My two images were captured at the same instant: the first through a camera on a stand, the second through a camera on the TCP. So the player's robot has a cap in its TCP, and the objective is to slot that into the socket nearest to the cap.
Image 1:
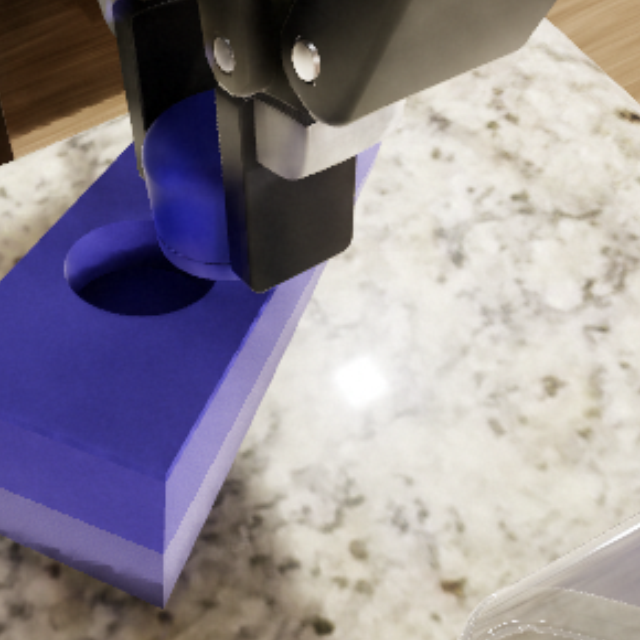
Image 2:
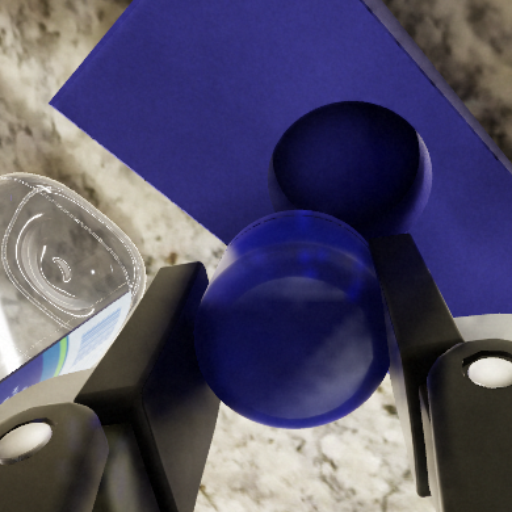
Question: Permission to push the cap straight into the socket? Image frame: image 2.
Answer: No. Swing the cap's back end 11.4° away from the camera, pivoting on its leading end. Shift the cap 10.5 mm right and 15.5 mm toward the camera. Then push it straight in.

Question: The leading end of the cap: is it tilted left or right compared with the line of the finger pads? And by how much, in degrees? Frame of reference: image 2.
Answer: left, 0.3°
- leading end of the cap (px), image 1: [236, 225]
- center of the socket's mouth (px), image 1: [141, 264]
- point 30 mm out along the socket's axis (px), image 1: [140, 133]
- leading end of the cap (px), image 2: [299, 289]
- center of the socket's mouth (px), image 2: [350, 183]
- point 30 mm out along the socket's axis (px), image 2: [364, 263]
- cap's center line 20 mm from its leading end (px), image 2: [296, 342]
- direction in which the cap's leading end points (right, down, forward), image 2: [-0.07, -0.26, 0.96]
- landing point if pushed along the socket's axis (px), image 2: [301, 255]
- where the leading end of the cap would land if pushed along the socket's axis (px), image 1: [232, 276]
